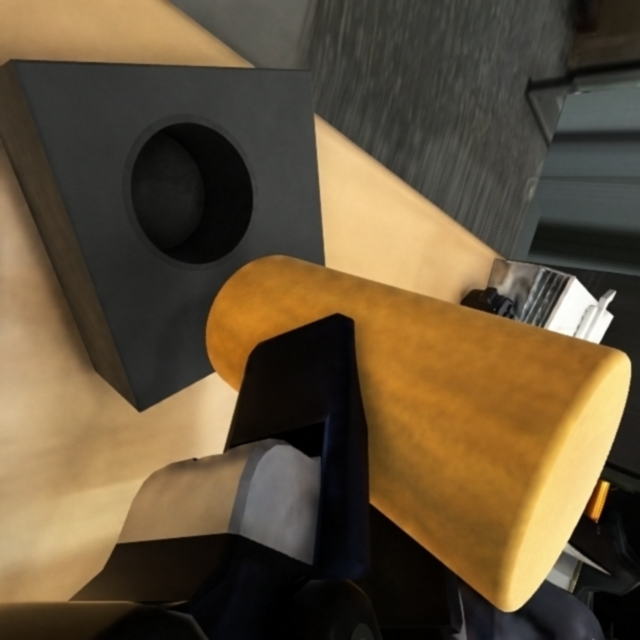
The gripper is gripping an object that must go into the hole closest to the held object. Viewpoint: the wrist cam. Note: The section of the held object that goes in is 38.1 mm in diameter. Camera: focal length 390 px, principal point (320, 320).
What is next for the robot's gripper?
Swing the object's back end 2.6 degrees toward the top of the picture and 6.0 degrees further from the camera, pivoting on its leading end. Move the object 29 mm toward the top of the picture and 11 mm nearer to the camera. Then slide it straight in.

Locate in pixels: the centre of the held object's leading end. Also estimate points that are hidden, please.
(270, 324)

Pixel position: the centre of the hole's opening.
(199, 197)

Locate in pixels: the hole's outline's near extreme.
(131, 171)

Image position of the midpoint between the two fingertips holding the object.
(352, 384)

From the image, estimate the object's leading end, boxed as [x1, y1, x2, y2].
[204, 254, 323, 389]

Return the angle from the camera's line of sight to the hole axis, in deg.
30.6 degrees

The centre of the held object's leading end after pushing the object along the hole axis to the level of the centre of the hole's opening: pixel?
(208, 299)
